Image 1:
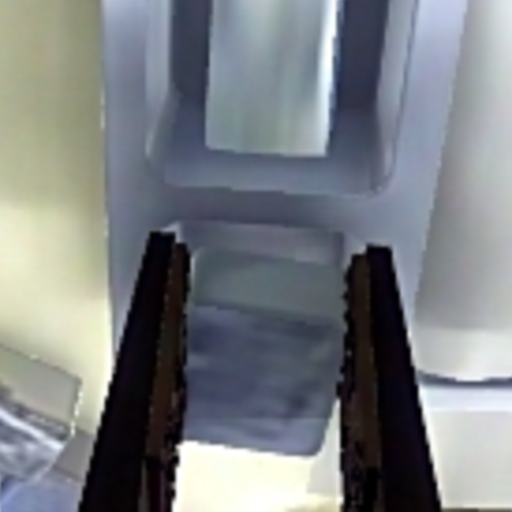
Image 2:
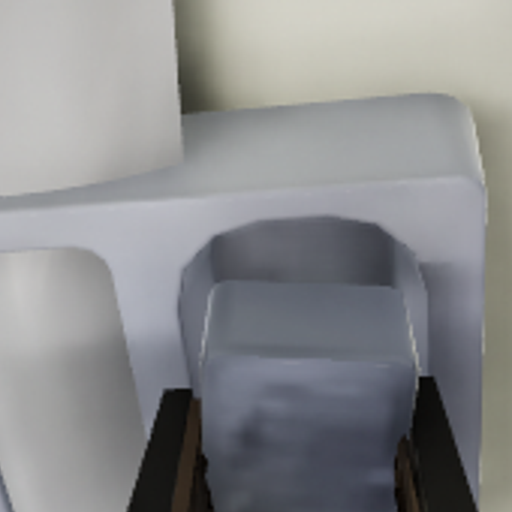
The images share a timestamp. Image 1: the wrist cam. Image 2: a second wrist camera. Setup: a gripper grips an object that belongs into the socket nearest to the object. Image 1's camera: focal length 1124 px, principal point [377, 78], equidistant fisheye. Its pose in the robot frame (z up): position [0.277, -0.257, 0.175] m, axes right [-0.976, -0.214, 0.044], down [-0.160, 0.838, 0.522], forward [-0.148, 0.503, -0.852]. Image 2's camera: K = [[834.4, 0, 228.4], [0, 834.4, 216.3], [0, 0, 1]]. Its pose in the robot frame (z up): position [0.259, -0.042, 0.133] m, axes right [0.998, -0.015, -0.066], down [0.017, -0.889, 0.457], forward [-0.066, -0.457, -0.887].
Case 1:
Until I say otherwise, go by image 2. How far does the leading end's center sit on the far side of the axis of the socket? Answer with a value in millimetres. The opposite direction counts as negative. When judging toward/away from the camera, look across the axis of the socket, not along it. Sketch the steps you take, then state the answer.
Image 2: leading end at [302, 363], socket at [305, 344]
Image 1: leading end at [259, 321], socket at [257, 304]
Let g be the gap along the axis, d the offset away from image 2's camera, and s the offset to the right in image 2
s ≈ -0.5 mm
In image 2 it looks 2.8 mm out along the axis: 0.59 g + 0.81 d = 2.8
In image 1 it looks 3.0 mm out along the axis: 0.68 g - 0.73 d - 0.05 s = 3.0
Solving: g = 4.5 mm, d = 0.2 mm
Final answer: 0.2

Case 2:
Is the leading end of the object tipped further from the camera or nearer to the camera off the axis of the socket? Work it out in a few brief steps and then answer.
If it were straight, the object would be seen about 37° from end-on
It's seen about 41° from end-on
Its tail end leans 41 - 37 = 4° further from the camera, so its leading end points nearer to the camera
Final answer: nearer

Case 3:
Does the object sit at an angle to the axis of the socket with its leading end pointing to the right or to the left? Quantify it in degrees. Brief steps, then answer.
Leading end at [302, 363]
10 mm back along its center line: [303, 411]
If it were straight, that would be at [303, 407]
The difference has a component of 0.1 px to the right
At about 7.19 px/mm, that's 0.1 / 7.19 = 0.0 mm
Its tail end leans asin(0.0 / 10) = 0° that way
Final answer: 0°

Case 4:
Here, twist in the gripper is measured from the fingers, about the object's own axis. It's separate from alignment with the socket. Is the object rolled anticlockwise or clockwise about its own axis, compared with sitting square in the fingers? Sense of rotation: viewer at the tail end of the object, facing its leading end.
clockwise
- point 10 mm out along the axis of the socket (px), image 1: [255, 343]
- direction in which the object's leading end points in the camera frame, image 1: [-0.05, -0.47, 0.88]
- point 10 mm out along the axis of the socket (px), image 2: [306, 385]
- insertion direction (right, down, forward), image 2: [0.07, -0.46, 0.89]
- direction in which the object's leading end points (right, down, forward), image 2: [0.06, -0.51, 0.86]
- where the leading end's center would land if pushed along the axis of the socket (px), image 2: [302, 345]
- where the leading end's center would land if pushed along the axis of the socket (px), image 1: [260, 304]

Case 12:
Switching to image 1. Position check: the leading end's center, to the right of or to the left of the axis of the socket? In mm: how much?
right, 0.5 mm

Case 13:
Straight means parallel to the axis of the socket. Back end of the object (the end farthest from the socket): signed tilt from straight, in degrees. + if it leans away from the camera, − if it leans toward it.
-4°
